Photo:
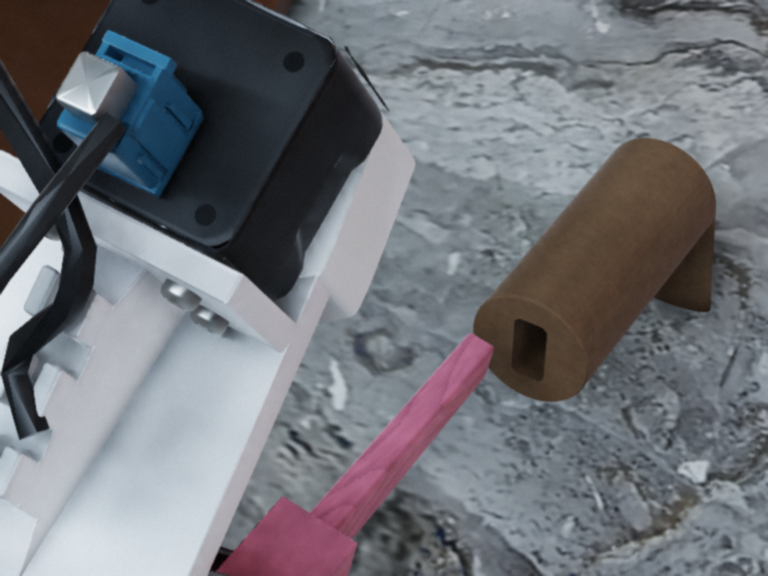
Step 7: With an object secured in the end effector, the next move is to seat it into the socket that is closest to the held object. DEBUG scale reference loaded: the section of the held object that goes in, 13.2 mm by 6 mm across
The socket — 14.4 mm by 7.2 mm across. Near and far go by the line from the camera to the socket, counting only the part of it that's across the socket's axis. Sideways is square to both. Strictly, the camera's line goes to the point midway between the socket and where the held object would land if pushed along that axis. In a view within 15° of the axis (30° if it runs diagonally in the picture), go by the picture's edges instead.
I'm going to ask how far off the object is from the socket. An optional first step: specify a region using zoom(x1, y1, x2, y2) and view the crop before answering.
zoom(330, 170, 630, 470)
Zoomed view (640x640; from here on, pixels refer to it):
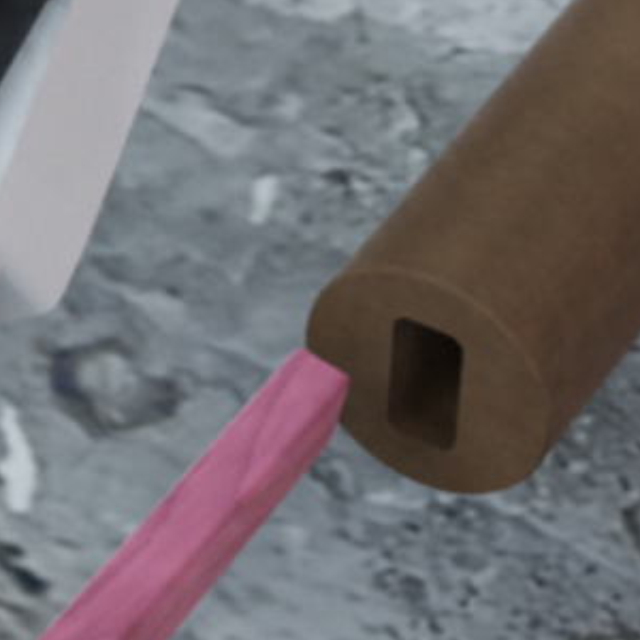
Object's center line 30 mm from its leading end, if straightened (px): (147, 591)
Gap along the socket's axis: 9 mm
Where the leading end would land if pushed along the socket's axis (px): (362, 335)
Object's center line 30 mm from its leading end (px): (146, 591)
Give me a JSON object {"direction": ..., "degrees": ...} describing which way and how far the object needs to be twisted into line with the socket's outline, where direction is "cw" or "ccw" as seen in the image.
{"direction": "ccw", "degrees": 12}
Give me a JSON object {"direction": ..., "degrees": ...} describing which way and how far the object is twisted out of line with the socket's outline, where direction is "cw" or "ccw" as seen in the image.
{"direction": "cw", "degrees": 12}
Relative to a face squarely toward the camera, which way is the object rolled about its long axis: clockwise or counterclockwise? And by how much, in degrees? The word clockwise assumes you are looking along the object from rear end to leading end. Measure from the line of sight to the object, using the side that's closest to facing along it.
Counterclockwise, 14°
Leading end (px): (316, 390)
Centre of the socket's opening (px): (424, 384)
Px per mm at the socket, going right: 10.9
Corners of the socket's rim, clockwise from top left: (394, 312), (463, 341), (454, 455), (386, 426)
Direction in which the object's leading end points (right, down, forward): [0.52, -0.56, 0.64]
